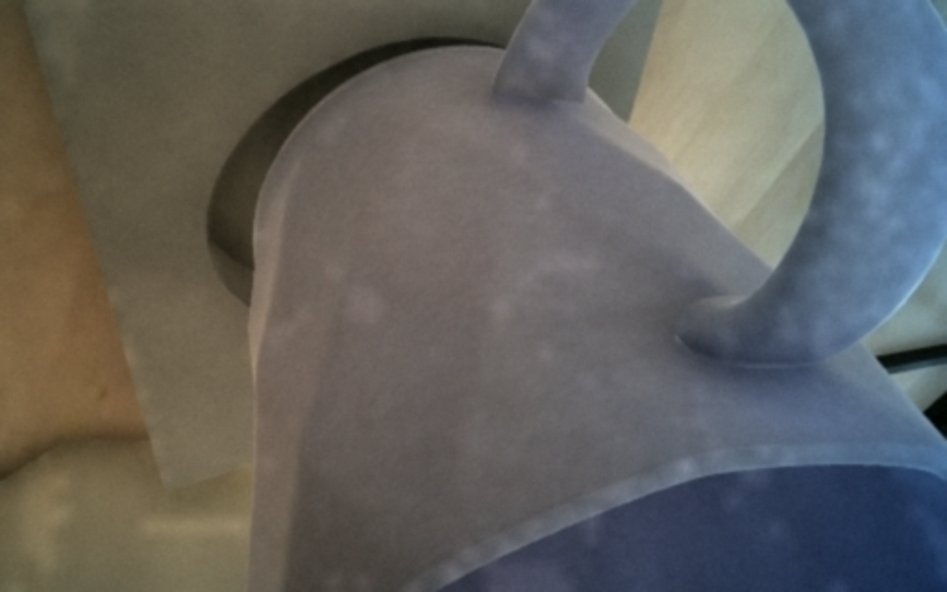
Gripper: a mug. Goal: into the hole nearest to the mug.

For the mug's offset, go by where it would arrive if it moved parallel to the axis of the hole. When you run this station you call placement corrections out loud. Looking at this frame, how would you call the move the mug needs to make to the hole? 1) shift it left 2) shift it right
1
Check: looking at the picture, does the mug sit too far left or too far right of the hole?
Too far right
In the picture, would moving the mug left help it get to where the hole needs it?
Yes
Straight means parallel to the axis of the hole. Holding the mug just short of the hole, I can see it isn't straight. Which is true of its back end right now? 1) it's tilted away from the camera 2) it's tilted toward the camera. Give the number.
2
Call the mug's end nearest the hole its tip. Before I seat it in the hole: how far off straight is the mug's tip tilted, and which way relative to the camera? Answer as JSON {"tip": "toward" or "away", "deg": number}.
{"tip": "away", "deg": 15}
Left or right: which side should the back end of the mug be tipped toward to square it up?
Right
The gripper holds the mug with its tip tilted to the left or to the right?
The tip is tilted to the right.
